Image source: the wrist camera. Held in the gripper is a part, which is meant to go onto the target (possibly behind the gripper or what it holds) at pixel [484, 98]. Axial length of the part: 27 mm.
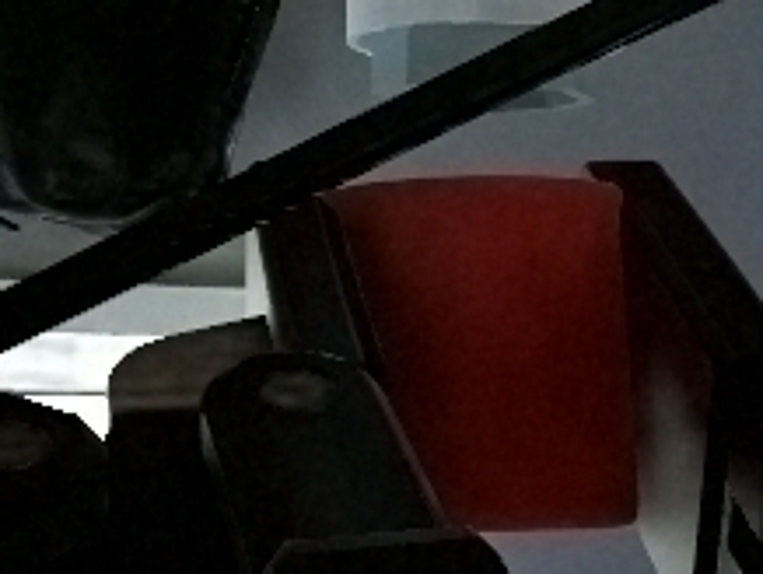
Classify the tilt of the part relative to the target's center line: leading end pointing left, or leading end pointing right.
left
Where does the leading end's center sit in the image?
(461, 196)
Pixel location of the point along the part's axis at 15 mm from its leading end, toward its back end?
(472, 379)
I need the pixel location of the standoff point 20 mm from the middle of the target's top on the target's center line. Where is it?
(483, 340)
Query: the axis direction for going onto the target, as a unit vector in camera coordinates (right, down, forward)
[0.04, -0.98, 0.21]
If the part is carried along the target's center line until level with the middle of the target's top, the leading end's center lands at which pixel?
(462, 99)
